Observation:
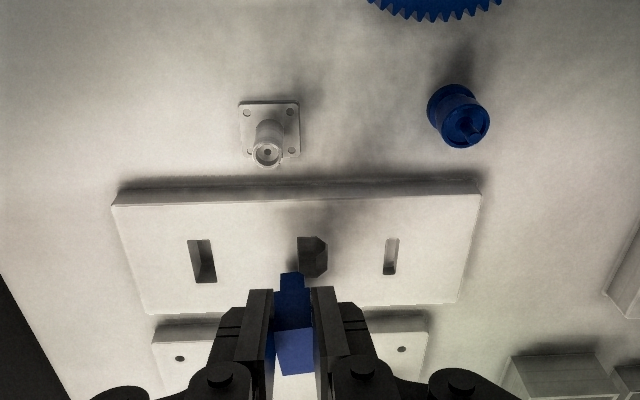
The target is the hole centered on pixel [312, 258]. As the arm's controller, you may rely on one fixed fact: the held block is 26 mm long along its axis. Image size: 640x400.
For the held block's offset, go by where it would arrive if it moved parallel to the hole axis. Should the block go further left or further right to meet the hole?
right

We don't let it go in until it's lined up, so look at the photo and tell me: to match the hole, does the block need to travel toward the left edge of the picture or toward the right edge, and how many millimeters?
Toward the right edge, 6 mm

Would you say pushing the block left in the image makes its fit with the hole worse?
Yes

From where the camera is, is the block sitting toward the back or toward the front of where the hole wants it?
back

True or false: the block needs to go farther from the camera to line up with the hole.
False

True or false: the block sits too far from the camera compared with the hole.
True
